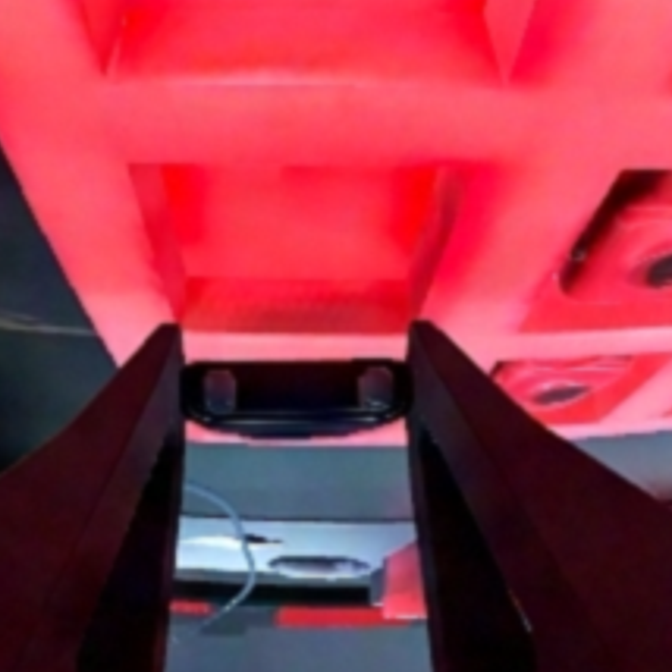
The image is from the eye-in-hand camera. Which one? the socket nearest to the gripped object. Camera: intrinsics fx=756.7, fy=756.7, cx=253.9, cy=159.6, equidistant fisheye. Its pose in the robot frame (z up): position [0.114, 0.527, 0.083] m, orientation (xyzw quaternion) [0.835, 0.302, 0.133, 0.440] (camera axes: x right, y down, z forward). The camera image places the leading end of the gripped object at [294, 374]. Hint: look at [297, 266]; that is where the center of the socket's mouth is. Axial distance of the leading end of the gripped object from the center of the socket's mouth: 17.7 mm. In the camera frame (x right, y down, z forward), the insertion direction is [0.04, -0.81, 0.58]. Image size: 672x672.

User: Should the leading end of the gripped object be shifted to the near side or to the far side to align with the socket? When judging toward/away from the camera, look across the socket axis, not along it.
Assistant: near side
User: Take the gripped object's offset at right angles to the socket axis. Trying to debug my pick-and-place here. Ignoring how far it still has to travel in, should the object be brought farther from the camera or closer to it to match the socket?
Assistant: Closer
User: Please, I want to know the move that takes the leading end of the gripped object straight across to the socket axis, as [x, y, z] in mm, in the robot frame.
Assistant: [-2.9, 3.6, 0.0]
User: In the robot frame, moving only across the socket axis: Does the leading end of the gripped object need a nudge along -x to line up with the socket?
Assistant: yes
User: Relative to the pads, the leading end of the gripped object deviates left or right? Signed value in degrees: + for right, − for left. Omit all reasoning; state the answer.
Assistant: 0
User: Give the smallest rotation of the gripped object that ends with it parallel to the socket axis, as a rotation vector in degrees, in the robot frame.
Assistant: [-8, -10, 0]
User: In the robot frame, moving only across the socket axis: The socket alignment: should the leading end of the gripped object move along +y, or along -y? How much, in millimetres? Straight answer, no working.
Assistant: +y, 3.6 mm
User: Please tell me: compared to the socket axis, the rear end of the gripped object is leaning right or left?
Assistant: right
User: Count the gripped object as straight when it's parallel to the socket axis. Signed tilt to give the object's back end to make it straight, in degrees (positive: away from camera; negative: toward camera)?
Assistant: -13°
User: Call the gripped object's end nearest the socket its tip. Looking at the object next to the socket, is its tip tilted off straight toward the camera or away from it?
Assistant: Its tip is tilted off toward the camera.
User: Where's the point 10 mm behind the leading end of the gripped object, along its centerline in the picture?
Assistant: [294, 435]
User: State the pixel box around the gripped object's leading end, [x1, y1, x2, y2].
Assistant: [172, 354, 421, 386]
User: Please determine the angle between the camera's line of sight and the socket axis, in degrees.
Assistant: 63 degrees
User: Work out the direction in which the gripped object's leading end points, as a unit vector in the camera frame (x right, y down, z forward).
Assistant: [0.00, -0.92, 0.38]
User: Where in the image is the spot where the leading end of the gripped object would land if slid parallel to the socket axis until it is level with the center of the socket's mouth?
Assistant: [296, 278]
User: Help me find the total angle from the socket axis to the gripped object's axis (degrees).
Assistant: 13 degrees
